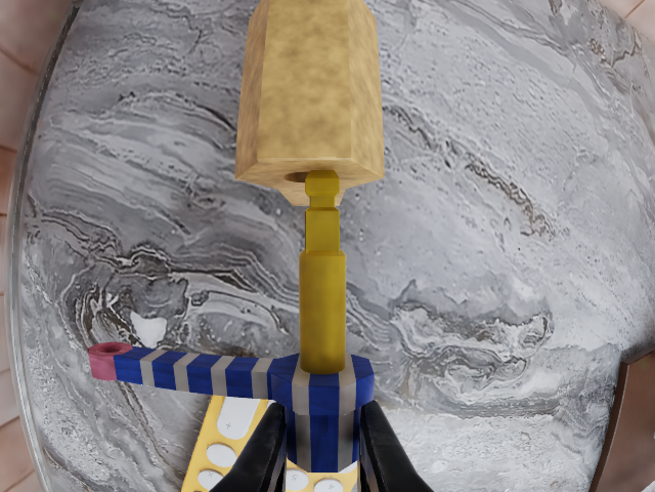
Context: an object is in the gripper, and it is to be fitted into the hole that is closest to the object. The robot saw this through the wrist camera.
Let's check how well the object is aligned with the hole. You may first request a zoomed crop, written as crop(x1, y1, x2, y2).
crop(220, 120, 440, 340)
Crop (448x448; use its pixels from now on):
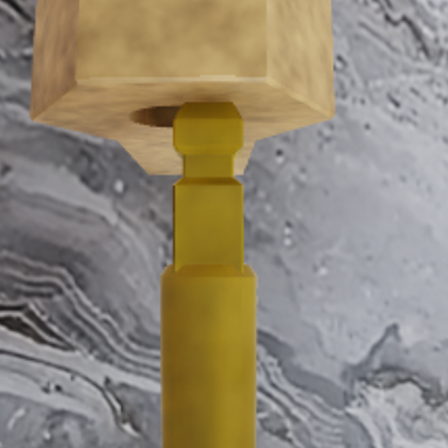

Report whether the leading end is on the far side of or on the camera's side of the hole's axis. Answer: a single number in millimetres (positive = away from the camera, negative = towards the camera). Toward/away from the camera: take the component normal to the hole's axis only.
-10.3

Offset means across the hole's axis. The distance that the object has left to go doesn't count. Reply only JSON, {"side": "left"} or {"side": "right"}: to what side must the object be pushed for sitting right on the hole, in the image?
{"side": "left"}
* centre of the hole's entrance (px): (180, 117)
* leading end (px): (208, 106)
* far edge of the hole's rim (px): (181, 128)
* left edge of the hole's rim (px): (127, 117)
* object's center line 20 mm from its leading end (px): (208, 265)
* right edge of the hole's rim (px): (232, 118)
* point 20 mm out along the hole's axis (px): (179, 259)
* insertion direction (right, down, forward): [0.00, -1.00, 0.01]
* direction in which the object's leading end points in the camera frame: [0.00, -1.00, 0.00]
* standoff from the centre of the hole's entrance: 0.9 mm
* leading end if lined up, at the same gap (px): (180, 123)
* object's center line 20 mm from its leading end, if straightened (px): (208, 265)
